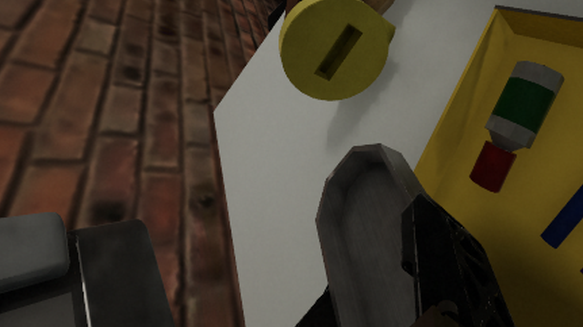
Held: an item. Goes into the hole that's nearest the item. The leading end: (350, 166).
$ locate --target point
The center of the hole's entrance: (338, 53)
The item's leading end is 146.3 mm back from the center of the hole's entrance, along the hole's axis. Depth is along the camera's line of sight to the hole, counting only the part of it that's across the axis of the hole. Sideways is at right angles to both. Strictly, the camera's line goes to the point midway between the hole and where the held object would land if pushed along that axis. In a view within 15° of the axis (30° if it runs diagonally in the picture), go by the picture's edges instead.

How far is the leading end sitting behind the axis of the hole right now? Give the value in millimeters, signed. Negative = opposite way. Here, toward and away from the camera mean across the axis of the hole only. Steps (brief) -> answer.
Leading end at (350, 166), hole at (338, 53)
Gap along the axis ≈ 146.3 mm
Pushed straight in, it lands at (310, 70)
Its miss has a component of 2.6 px away from the viewer
Scale that way ≈ 0.87 px/mm
Offset = 2.6 / 0.87 = 3.0 mm
Answer: 3.0
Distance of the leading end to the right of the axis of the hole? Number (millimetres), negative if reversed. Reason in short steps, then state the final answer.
Leading end at (350, 166), hole at (338, 53)
Gap along the axis ≈ 146.3 mm
Pushed straight in, it lands at (310, 70)
Its miss has a component of 33.0 px to the left
Scale that way ≈ 0.96 px/mm
Offset = 33.0 / 0.96 = 34.4 mm
Answer: -34.4
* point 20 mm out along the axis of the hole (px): (343, 60)
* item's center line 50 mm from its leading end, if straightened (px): (378, 236)
